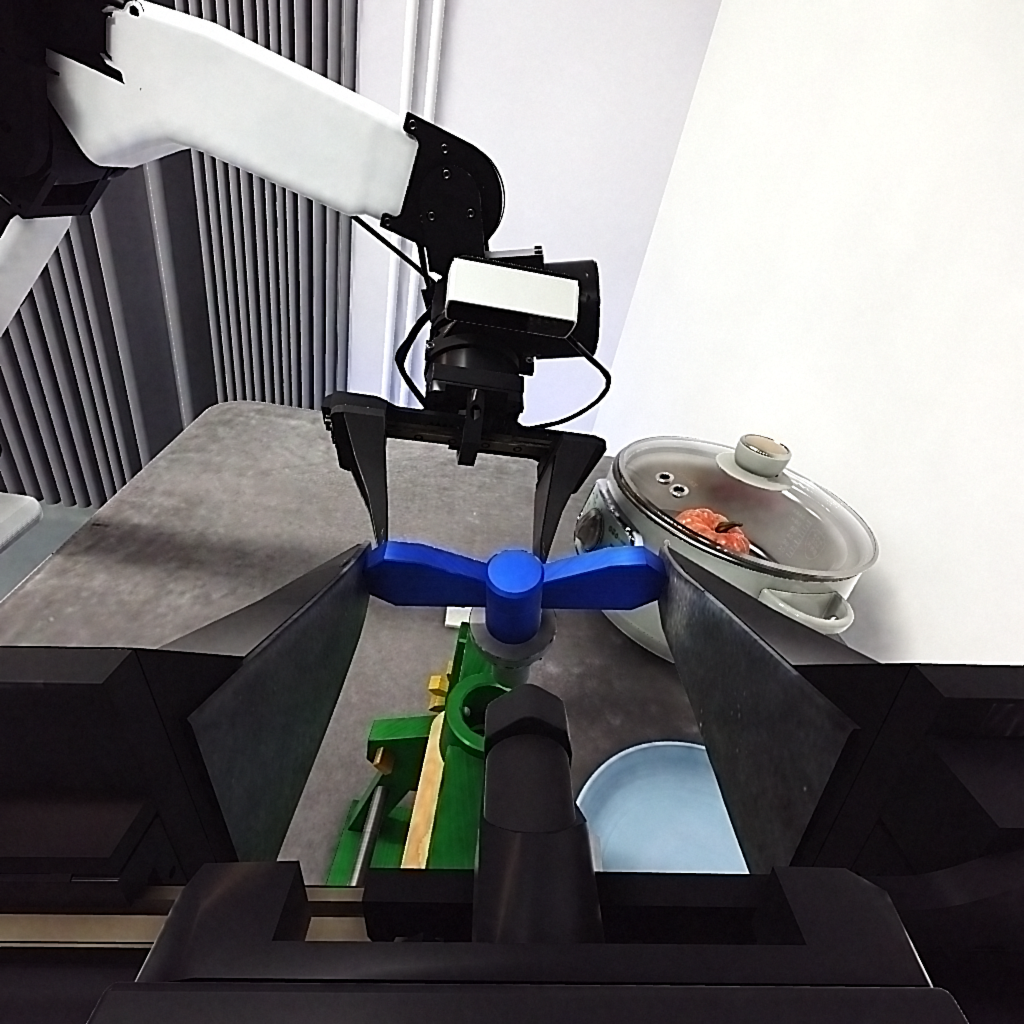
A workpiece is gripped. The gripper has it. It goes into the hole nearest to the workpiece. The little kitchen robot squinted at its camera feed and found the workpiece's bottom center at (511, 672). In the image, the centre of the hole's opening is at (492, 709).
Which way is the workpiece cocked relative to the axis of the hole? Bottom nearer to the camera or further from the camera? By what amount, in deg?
15.6° further

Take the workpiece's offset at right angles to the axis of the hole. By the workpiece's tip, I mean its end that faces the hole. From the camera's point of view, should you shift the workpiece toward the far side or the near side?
The near side

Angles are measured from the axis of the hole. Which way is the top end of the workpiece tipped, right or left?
It's tipped left.

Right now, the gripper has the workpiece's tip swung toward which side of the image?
Right

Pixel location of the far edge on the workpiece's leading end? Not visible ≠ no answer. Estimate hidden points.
(515, 655)

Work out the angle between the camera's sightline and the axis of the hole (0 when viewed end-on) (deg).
37.7

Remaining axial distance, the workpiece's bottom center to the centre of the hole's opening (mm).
15 mm

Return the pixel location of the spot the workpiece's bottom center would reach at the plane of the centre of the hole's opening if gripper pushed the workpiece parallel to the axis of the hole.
(502, 703)

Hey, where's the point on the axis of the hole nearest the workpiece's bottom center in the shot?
(500, 678)
